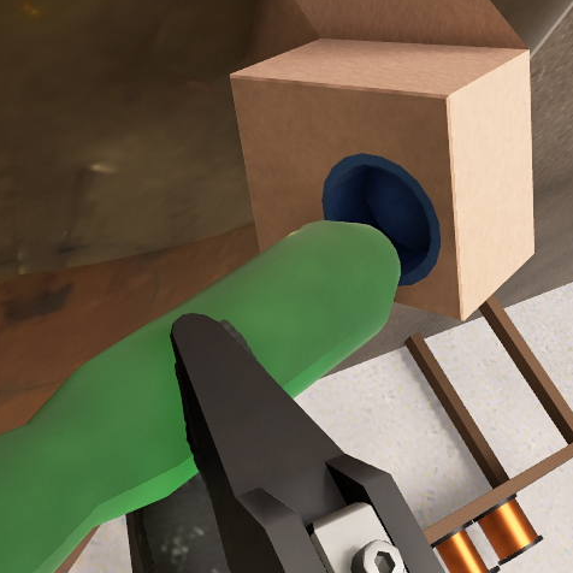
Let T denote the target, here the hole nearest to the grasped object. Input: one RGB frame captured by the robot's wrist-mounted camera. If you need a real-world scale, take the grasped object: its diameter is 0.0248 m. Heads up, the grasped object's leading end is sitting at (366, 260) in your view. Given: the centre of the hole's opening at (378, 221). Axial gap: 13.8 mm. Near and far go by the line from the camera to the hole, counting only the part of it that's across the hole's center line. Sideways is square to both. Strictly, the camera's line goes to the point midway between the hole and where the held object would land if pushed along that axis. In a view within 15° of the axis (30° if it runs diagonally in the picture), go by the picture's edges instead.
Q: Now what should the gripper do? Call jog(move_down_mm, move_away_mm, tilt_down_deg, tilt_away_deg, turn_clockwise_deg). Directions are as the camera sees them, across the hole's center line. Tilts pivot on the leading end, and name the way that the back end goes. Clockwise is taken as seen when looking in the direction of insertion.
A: jog(-5.2, 4.2, 2, 6, 0)
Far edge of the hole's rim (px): (345, 246)
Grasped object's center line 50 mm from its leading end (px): (193, 378)
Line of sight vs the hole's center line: 44°
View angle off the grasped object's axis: 41°
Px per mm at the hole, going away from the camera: 3.3
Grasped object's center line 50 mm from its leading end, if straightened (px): (184, 395)
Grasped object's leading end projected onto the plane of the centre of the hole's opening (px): (404, 233)
